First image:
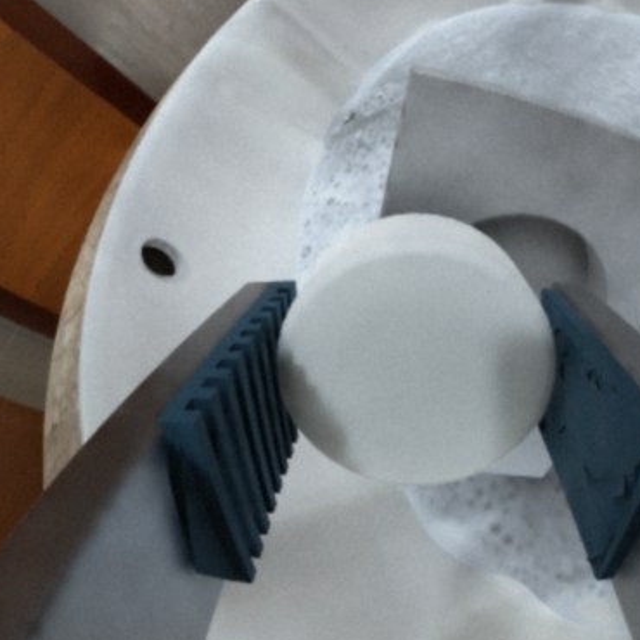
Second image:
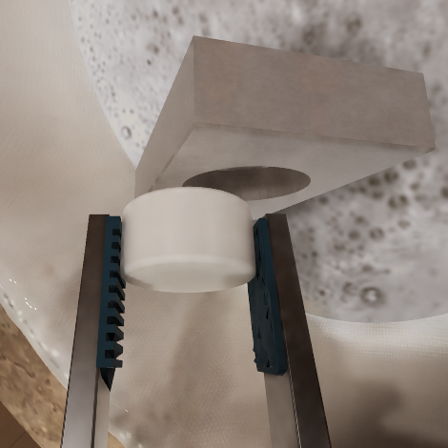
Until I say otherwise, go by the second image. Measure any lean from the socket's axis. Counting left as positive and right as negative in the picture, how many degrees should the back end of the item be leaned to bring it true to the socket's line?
2°
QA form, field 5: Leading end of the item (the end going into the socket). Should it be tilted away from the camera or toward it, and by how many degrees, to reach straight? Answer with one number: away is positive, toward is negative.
-13°
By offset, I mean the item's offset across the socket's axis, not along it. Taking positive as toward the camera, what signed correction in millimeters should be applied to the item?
-5.8 mm
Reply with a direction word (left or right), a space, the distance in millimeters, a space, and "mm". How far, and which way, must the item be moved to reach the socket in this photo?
right 19.0 mm
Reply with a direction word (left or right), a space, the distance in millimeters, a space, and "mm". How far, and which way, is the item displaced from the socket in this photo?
left 19.0 mm
